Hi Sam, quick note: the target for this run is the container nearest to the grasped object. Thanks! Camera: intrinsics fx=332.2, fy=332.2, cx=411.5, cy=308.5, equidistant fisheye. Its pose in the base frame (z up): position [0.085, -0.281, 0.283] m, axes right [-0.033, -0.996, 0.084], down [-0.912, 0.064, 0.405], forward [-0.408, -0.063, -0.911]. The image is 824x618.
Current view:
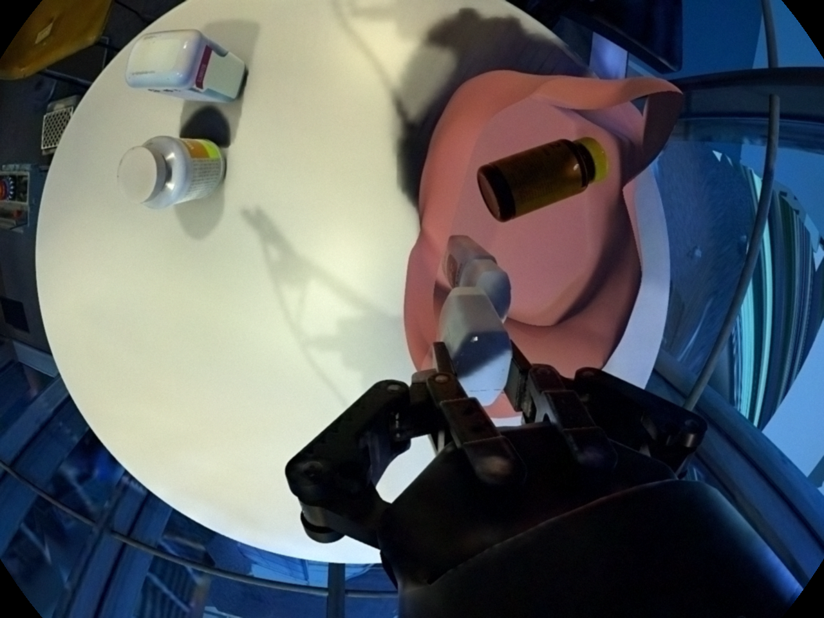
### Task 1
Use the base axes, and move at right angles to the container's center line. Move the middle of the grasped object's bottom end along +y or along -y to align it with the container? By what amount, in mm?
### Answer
21 mm -y

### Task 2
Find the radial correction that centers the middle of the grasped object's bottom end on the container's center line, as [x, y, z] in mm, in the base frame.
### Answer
[4.9, -20.6, 0.0]

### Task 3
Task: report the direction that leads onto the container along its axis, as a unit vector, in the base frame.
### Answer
[0.00, 0.00, -1.00]

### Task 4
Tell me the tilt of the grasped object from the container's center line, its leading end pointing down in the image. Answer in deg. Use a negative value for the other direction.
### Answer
-5.4

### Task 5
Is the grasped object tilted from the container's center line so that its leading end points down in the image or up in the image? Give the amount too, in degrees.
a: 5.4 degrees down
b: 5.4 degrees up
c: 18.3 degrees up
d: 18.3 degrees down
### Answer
b

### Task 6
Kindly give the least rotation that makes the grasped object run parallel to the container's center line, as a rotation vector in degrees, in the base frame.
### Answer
[2, 5, 0]

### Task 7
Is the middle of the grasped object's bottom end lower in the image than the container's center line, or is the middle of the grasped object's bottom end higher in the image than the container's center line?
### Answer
Lower

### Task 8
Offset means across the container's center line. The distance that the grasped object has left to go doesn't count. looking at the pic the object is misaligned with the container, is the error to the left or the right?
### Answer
to the left

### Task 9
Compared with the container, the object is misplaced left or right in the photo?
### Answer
Left

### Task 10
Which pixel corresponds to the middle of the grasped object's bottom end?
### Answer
[464, 322]

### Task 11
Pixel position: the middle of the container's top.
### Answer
[491, 302]

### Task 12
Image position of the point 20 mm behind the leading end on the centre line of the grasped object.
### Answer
[471, 343]

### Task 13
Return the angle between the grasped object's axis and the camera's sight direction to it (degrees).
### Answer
33.8

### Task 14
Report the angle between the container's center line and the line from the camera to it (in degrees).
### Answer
29.3

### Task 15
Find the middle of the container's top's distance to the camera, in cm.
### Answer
20.6 cm

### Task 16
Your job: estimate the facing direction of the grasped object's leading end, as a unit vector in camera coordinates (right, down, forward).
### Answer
[-0.04, -0.49, 0.87]

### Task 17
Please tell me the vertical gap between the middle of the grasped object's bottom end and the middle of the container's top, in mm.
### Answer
15

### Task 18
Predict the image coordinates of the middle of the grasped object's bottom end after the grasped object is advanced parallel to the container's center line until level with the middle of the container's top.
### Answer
[458, 311]

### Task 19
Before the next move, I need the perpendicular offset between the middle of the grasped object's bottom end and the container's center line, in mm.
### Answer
21
